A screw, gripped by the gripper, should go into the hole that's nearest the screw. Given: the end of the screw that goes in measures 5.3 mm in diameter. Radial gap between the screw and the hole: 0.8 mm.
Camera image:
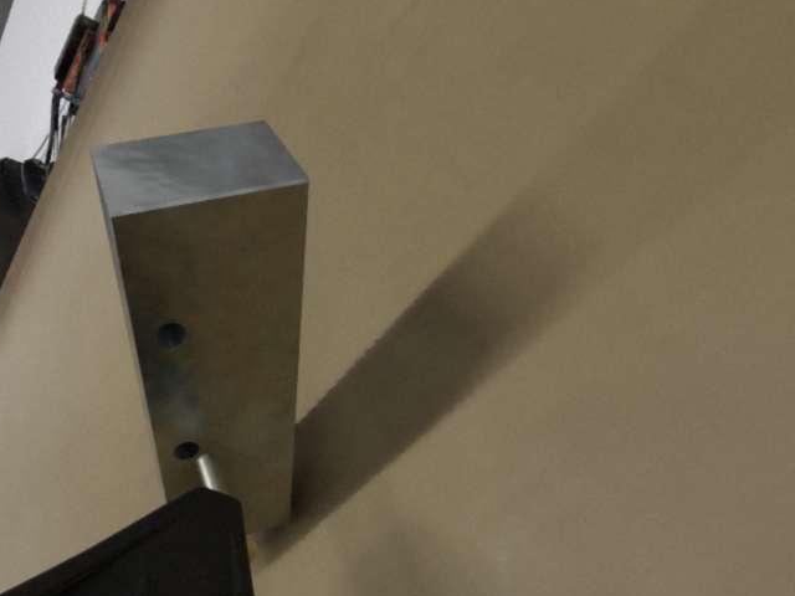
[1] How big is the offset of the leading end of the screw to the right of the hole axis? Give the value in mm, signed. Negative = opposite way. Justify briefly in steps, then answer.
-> Leading end at (204, 457), hole at (186, 450)
Gap along the axis ≈ 4.5 mm
Pushed straight in, it lands at (200, 444)
Its miss has a component of 15.5 px right
Scale that way ≈ 3.88 px/mm
Offset = 15.5 / 3.88 = 4.0 mm
So: 4.0
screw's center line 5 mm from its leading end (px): (210, 474)
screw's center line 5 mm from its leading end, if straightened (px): (209, 473)
